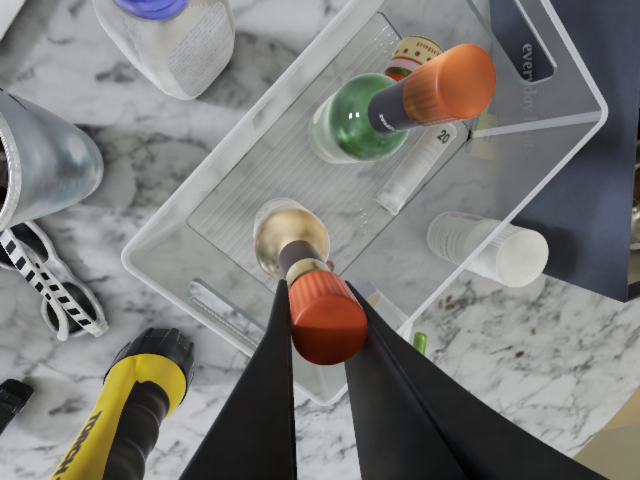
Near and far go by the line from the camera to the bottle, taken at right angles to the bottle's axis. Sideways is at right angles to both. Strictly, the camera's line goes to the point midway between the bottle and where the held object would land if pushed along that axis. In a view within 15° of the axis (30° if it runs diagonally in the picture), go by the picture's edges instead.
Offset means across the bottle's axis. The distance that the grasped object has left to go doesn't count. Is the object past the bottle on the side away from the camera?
No
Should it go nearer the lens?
No
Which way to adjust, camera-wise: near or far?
Far.
